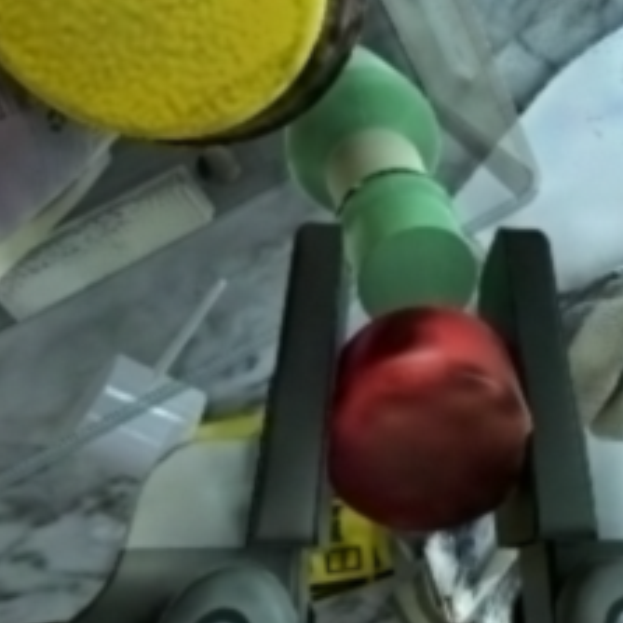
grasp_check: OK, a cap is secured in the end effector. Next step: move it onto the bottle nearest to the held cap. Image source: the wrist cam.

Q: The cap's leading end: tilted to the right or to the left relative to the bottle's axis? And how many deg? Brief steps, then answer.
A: Leading end at [423, 380]
10 mm back along its center line: [425, 439]
If it were straight, that would be at [441, 438]
The difference has a component of 15.4 px to the left
At about 8.78 px/mm, that's 15.4 / 8.78 = 1.8 mm
Its back end leans asin(1.8 / 10) = 10° that way, so its leading end points to the right
=> Right, 10°
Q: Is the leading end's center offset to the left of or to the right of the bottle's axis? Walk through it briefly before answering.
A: Leading end at [423, 380], bottle at [419, 282]
Gap along the axis ≈ 24.9 mm
Pushed straight on, it lands at [391, 285]
Its miss has a component of 27.1 px to the left
Scale that way ≈ 5.78 px/mm
Offset = 27.1 / 5.78 = 4.7 mm
=> Left
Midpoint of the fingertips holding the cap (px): [421, 258]
